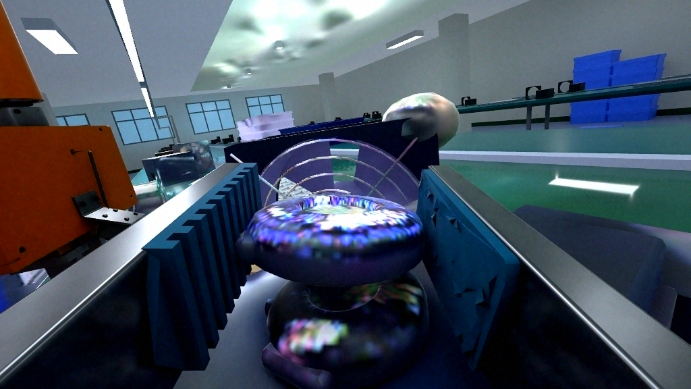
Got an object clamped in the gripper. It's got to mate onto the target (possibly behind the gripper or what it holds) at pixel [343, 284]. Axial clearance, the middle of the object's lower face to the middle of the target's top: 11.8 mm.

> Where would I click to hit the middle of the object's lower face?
[336, 247]
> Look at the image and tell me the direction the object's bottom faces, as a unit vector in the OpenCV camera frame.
[-0.02, 0.98, 0.18]
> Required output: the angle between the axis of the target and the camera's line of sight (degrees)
56°
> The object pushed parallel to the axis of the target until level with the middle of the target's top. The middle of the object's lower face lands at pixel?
[343, 285]
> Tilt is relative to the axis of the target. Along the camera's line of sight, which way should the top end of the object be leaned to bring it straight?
Toward the camera
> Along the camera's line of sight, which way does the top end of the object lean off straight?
Away from the camera
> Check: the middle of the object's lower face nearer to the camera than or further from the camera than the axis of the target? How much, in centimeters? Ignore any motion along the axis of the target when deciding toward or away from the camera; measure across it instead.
nearer, 0.04 cm
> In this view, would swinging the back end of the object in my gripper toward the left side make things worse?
No
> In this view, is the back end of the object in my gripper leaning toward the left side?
No
